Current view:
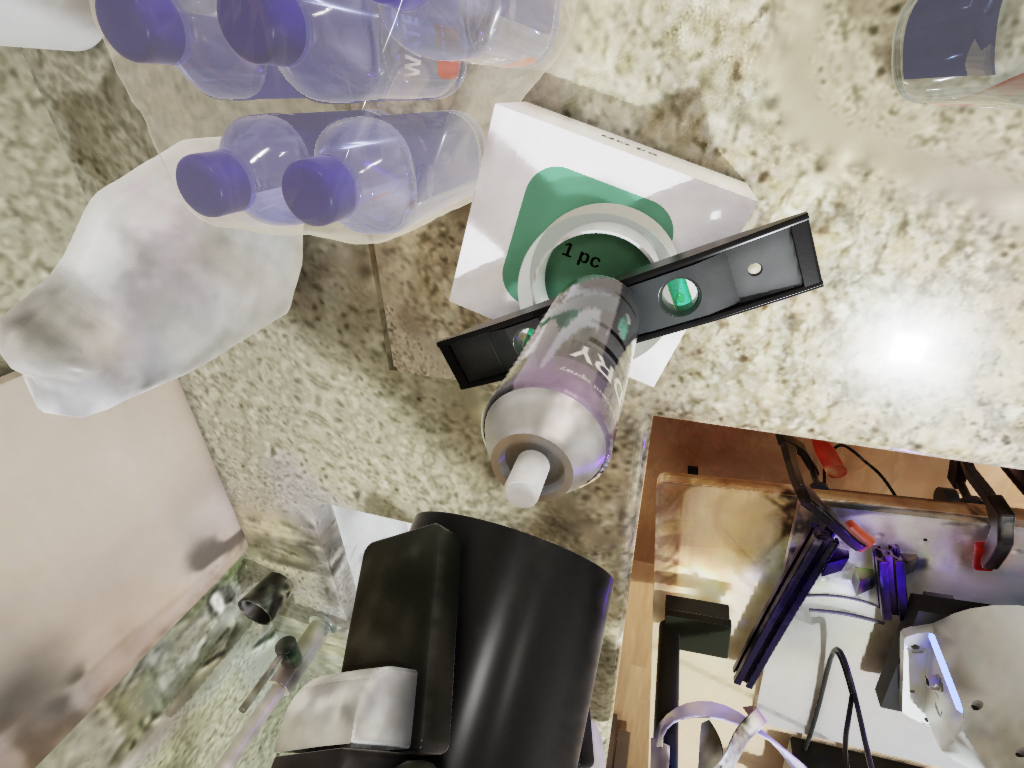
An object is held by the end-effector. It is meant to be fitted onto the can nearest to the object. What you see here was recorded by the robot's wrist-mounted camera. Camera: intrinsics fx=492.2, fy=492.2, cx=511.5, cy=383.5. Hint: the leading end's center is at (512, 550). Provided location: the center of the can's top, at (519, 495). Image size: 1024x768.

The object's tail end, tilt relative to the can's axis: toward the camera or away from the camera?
away
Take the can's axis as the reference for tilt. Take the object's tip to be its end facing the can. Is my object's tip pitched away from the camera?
No.
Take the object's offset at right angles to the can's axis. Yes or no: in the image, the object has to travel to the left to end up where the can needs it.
Yes
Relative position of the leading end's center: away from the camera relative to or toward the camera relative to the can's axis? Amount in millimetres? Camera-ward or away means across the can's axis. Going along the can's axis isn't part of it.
toward, 16.1 mm
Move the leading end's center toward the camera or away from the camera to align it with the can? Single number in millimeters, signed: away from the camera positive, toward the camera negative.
16.1
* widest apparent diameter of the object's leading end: 209 px
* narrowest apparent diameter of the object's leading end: 38 px
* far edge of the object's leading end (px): (501, 563)
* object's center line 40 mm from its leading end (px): (455, 736)
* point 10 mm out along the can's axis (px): (510, 517)
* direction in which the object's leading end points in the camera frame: [0.30, -0.83, 0.46]
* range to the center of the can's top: 16.5 cm
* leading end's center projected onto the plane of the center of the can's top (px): (545, 466)
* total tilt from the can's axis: 29°
